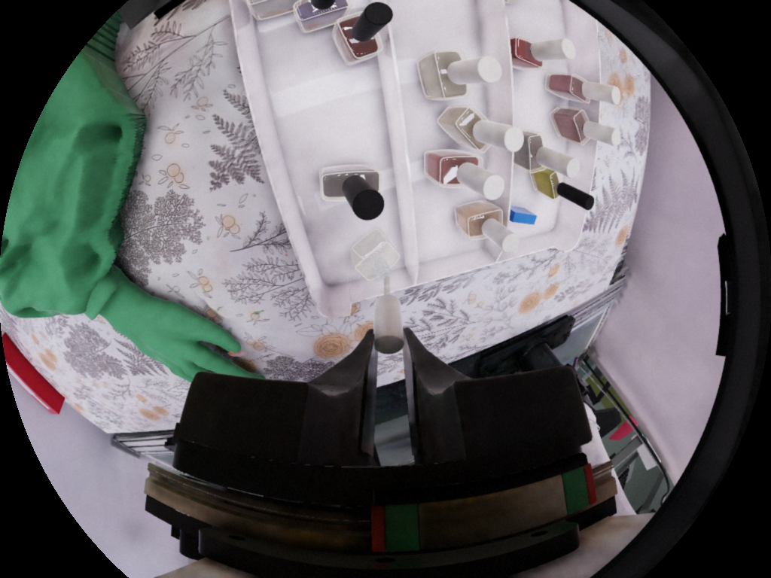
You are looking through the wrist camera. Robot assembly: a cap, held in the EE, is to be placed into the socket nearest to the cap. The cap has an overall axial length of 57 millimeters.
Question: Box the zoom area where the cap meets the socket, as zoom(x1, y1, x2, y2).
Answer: zoom(330, 260, 430, 360)
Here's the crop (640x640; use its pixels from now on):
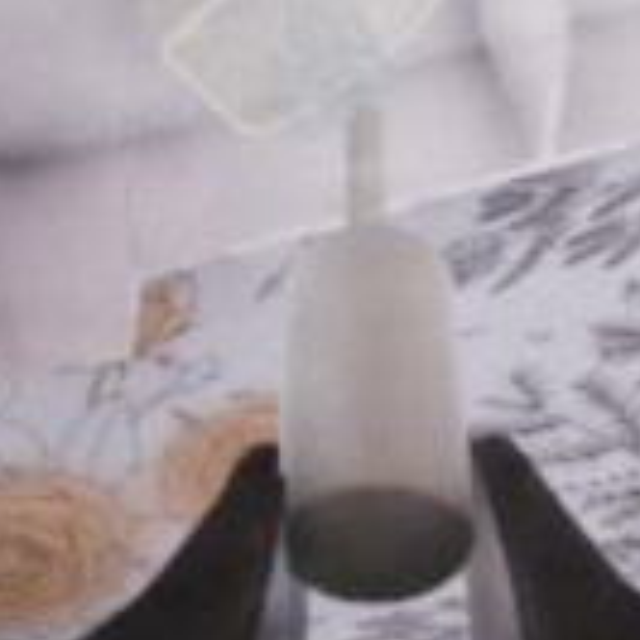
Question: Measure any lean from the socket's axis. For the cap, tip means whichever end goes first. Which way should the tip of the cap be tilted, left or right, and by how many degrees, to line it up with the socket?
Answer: Left, 13 degrees
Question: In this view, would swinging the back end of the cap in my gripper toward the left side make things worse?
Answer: Yes
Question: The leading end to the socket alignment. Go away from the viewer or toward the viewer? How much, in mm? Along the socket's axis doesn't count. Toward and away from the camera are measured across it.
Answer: 0.7 mm toward
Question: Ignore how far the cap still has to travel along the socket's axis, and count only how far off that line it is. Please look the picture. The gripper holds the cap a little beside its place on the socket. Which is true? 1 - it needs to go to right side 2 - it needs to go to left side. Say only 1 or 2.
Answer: 2
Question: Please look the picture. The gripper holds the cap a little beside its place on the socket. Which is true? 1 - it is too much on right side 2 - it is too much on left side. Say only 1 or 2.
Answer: 1
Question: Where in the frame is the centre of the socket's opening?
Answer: (344, 100)
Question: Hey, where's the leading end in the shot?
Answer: (363, 109)
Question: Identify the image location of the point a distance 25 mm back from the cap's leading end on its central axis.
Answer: (368, 272)
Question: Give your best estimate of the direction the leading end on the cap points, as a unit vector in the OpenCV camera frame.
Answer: [-0.01, -0.63, 0.77]
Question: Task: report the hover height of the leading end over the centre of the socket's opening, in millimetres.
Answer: 1.7
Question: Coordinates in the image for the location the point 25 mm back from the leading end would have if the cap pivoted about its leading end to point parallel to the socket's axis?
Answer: (433, 261)
